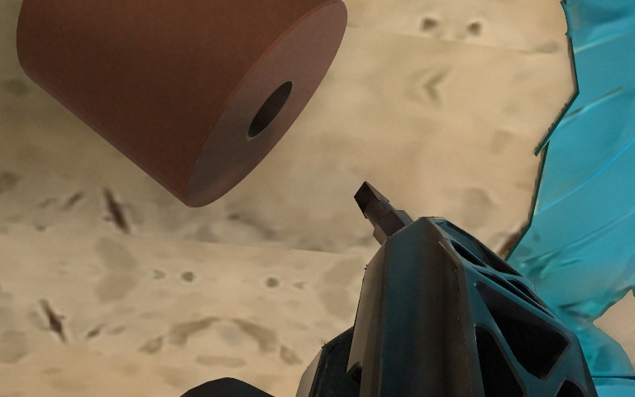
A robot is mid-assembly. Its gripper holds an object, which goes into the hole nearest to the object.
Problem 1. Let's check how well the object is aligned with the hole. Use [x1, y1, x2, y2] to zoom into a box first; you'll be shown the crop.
[190, 20, 450, 280]
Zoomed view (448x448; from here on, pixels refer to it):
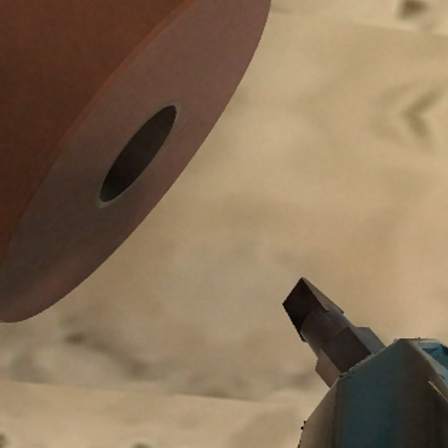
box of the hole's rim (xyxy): [99, 105, 176, 202]
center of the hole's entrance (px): [138, 154]
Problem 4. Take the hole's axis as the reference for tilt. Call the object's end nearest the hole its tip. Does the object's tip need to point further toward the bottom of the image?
Yes
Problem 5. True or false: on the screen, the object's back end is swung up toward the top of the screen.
False
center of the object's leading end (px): [293, 290]
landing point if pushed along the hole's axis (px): [129, 163]
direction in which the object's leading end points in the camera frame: [-0.52, -0.66, 0.54]
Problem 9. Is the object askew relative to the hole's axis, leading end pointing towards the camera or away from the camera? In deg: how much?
away, 27.0 degrees
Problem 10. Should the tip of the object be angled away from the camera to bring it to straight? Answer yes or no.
no
